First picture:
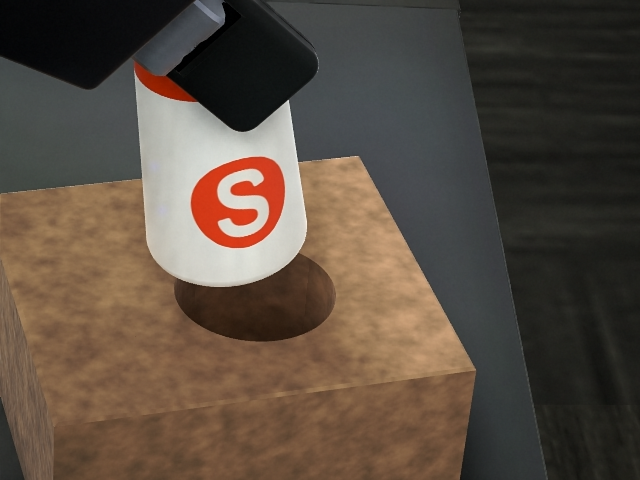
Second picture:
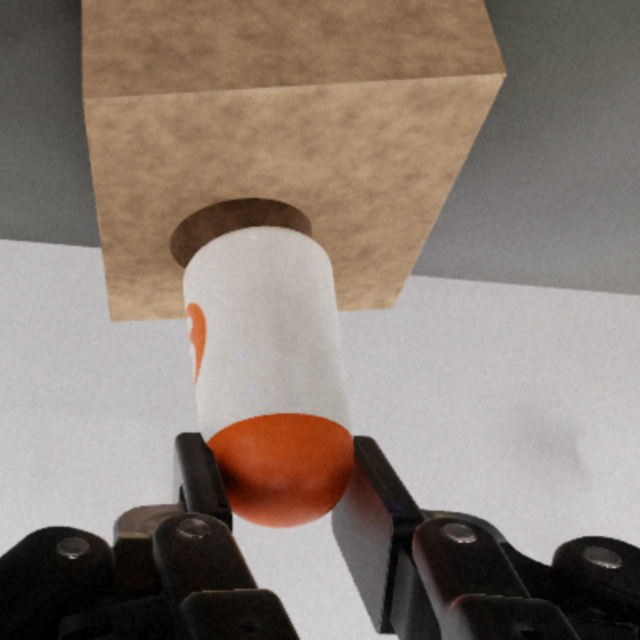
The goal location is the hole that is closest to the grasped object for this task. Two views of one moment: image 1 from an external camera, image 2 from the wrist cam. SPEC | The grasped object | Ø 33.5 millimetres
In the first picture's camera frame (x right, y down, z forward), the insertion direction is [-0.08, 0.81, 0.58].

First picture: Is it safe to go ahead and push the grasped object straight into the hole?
Not yet. Tilt the grasped object's back end 8° right and 4° away from the camera, pivoting on its leading end. Move the grasped object 6 mm right. Then slide it straight in.
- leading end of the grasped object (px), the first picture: (227, 240)
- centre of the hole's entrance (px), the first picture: (255, 290)
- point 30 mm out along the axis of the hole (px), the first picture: (264, 174)
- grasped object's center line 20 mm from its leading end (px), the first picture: (219, 165)
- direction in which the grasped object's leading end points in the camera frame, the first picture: [0.06, 0.77, 0.64]
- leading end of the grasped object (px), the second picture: (255, 271)
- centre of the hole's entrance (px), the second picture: (240, 241)
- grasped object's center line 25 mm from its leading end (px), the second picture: (266, 361)
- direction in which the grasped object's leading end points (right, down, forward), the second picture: [0.01, -0.81, 0.59]
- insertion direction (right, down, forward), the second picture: [-0.02, -0.89, 0.46]
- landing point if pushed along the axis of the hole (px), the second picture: (250, 226)
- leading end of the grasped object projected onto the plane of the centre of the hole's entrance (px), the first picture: (224, 289)
